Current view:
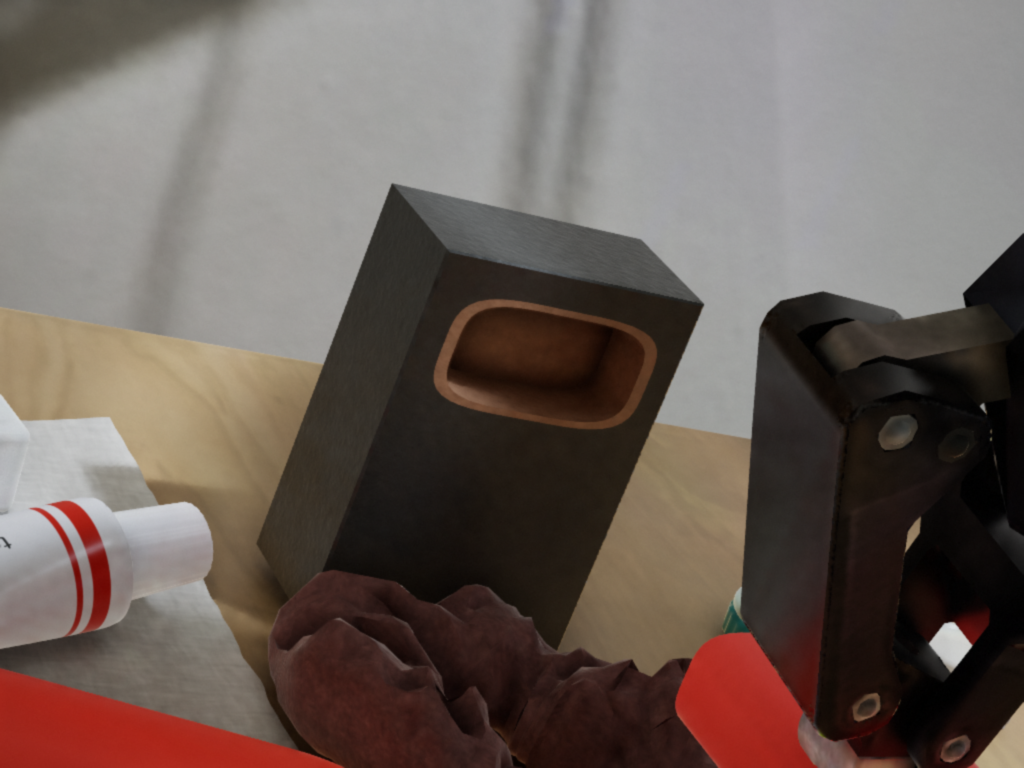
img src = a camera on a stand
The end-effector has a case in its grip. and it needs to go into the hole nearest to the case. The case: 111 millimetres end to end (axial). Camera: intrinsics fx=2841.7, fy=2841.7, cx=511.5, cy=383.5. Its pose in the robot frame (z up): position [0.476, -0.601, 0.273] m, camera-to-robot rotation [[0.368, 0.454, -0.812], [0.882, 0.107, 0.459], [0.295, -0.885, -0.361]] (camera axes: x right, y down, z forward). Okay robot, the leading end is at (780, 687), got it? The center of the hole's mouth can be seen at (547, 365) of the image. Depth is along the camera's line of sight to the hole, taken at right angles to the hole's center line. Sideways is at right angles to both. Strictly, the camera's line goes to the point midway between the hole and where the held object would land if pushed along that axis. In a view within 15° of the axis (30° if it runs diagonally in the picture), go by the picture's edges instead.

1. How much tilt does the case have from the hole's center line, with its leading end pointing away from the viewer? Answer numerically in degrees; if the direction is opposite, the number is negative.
-1
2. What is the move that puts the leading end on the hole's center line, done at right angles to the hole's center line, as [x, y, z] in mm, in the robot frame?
[0.0, -3.0, 8.5]
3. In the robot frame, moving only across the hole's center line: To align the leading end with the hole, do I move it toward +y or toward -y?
-y
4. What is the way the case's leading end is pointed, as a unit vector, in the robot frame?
[-1.00, -0.02, 0.00]
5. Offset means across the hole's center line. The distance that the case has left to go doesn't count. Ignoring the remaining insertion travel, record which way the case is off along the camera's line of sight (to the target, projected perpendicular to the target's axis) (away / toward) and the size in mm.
Away, 8 mm
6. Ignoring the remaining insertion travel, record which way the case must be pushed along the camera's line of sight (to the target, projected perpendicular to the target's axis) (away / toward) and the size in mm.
Toward, 8 mm
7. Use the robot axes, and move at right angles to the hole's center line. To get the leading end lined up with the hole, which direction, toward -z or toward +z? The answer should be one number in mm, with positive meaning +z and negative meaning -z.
+9
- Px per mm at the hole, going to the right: 4.9
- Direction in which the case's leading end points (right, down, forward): [-0.38, -0.45, 0.80]
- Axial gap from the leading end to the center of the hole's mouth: 108 mm
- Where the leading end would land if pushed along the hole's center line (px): (547, 403)
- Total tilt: 1 deg
